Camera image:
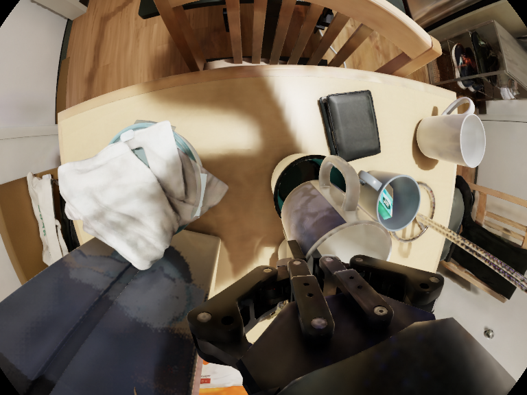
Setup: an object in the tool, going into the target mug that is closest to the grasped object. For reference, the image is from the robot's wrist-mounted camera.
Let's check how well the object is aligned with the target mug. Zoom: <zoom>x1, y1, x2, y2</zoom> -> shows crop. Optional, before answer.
<zoom>170, 110, 370, 310</zoom>
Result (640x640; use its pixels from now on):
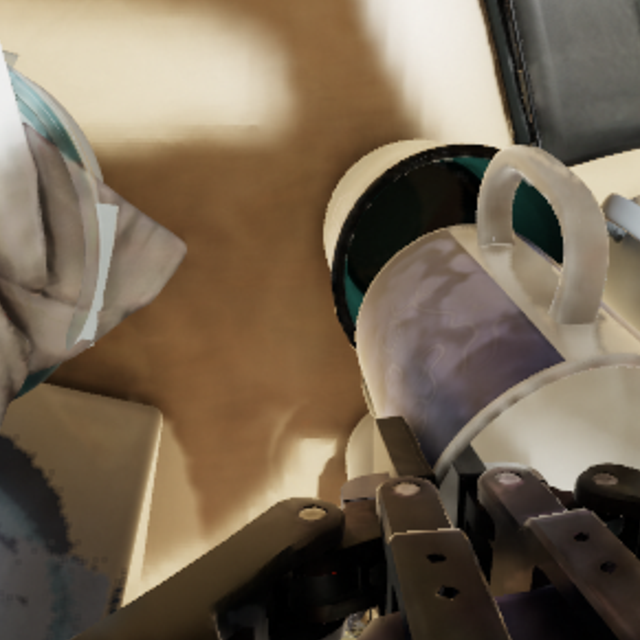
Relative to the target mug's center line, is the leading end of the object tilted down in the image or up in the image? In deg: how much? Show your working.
Leading end at (462, 326)
50 mm back along its center line: (514, 404)
If it were straight, that would be at (509, 383)
The difference has a component of 22.0 px down in the image
At about 3.27 px/mm, that's 22.0 / 3.27 = 6.7 mm
Its tail end leans asin(6.7 / 50) = 8° that way, so its leading end points up in the image
Final answer: up, 8°
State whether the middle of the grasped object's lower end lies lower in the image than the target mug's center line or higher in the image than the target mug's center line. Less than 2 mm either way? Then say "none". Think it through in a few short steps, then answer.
Leading end at (462, 326), target mug at (464, 277)
Gap along the axis ≈ 33.7 mm
Pushed straight in, it lands at (439, 299)
Its miss has a component of 21.4 px down in the image
Scale that way ≈ 2.48 px/mm
Offset = 21.4 / 2.48 = 8.6 mm
Final answer: lower
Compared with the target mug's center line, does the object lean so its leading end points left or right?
left
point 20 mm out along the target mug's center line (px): (479, 291)
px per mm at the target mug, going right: 2.5
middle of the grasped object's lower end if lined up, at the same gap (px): (491, 302)
